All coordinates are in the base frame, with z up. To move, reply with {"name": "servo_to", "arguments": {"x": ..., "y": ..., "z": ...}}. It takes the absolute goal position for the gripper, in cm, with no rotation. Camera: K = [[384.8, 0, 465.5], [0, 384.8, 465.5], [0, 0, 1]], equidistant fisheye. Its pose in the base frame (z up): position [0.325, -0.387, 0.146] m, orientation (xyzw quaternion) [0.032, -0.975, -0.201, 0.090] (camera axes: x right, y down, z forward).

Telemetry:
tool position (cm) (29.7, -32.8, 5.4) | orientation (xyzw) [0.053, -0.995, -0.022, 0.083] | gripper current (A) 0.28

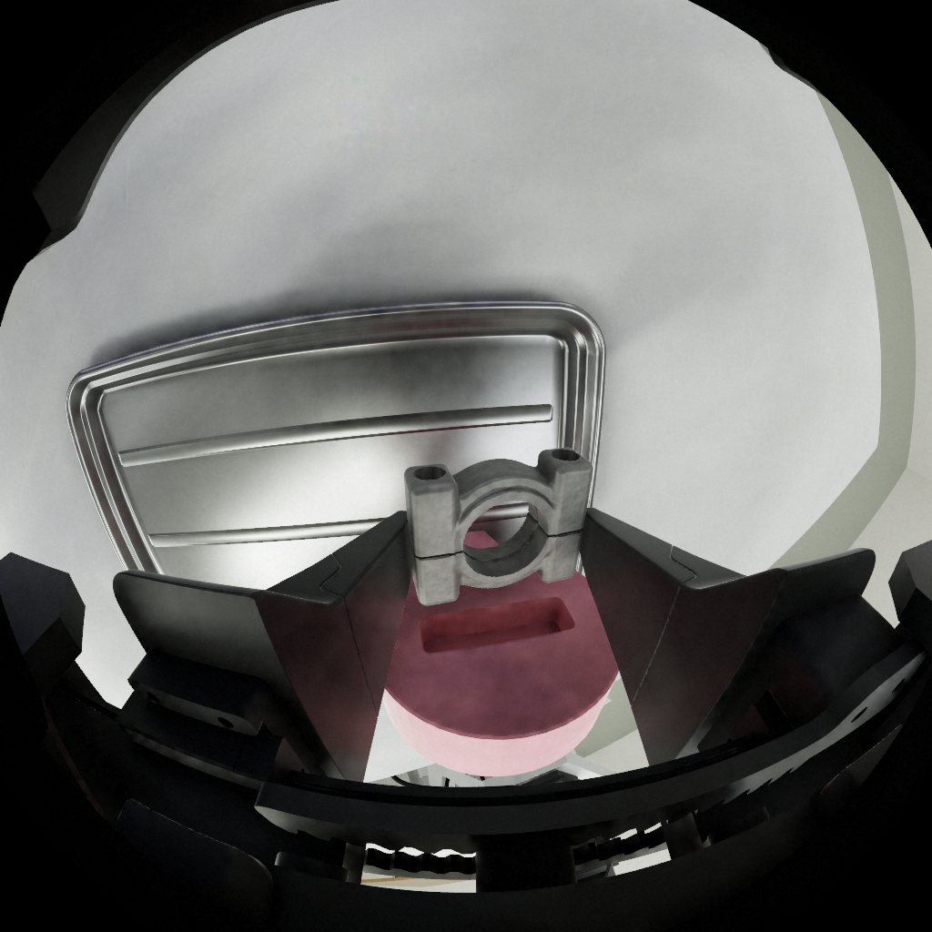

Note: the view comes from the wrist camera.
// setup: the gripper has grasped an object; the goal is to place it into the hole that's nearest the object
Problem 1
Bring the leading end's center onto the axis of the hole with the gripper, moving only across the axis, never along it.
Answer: {"name": "servo_to", "arguments": {"x": 29.6, "y": -32.8, "z": 5.4}}
